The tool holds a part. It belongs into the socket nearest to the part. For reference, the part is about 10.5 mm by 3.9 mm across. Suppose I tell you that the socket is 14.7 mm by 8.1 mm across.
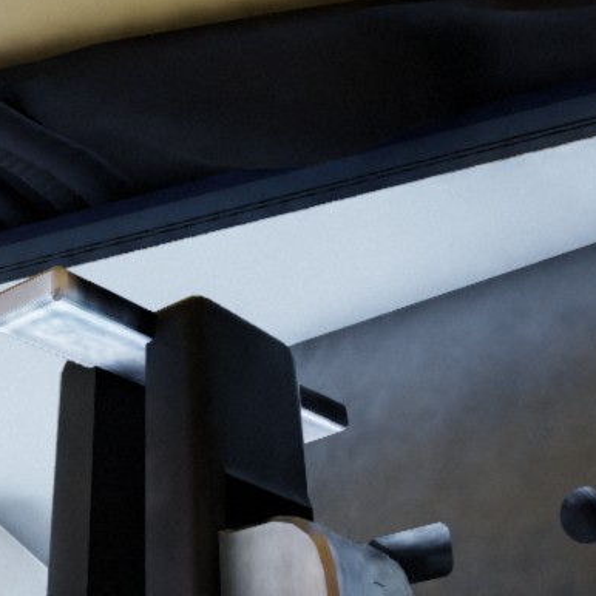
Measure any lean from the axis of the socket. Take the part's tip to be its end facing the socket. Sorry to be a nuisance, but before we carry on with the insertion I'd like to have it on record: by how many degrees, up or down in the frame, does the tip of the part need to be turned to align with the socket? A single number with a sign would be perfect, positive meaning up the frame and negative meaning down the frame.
-7°
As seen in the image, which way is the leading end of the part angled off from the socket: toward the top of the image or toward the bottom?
top
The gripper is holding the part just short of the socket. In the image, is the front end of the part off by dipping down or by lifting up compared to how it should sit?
up
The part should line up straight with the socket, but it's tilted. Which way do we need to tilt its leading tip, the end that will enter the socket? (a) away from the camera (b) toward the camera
b
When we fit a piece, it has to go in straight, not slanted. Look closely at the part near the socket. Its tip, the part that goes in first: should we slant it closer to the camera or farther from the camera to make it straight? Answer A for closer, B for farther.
A
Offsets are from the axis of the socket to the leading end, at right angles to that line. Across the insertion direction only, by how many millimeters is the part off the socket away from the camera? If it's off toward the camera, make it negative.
+5 mm
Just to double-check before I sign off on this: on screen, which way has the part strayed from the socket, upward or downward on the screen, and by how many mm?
Upward, 8 mm
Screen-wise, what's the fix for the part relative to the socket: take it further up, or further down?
Take it further down on the screen.
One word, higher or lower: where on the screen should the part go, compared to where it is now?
lower
